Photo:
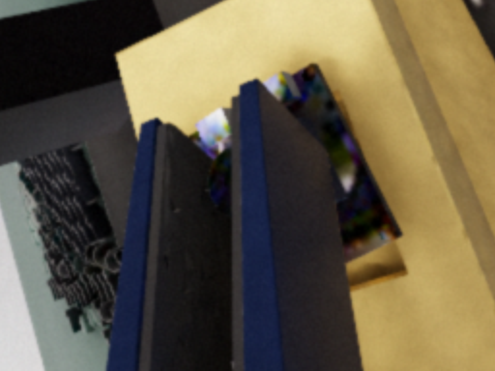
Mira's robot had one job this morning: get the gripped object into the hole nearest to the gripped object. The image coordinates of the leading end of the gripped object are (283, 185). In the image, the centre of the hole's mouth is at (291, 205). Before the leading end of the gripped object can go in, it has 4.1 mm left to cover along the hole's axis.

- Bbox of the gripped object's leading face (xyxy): [181, 64, 403, 311]
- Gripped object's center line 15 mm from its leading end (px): (251, 188)
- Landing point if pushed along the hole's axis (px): (291, 184)
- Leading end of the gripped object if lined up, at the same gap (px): (283, 207)
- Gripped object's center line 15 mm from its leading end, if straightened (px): (251, 190)
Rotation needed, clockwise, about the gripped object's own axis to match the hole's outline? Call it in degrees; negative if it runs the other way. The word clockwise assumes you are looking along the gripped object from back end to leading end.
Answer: 7
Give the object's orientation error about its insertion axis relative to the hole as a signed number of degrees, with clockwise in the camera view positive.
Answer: -7°
